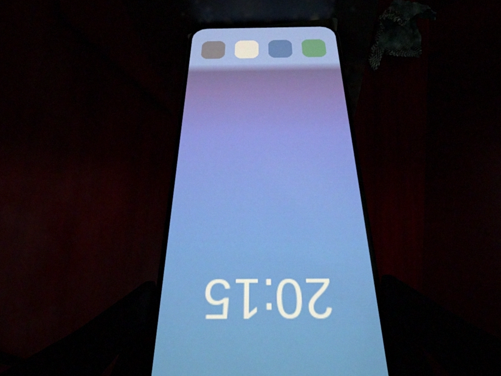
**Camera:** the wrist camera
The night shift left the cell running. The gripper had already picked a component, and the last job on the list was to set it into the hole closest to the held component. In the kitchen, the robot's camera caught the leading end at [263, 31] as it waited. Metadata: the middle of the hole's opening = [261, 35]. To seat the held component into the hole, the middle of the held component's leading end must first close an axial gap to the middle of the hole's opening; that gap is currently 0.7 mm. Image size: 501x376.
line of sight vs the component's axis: 39°
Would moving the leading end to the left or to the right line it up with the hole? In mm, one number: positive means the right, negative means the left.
-1
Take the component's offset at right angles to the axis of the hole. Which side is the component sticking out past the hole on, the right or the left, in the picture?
right
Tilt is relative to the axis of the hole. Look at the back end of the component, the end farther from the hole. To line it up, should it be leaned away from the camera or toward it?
Toward it
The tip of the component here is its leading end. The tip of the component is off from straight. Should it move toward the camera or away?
away
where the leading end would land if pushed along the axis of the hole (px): [263, 31]
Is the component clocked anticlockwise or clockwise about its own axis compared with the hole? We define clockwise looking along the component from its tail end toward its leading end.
clockwise
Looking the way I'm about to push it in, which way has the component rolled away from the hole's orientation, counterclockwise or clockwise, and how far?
Clockwise, 5°.
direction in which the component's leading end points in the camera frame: [0.00, -0.90, 0.44]
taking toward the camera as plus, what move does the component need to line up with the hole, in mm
-2 mm
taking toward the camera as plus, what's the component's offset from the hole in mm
+2 mm
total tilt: 5°
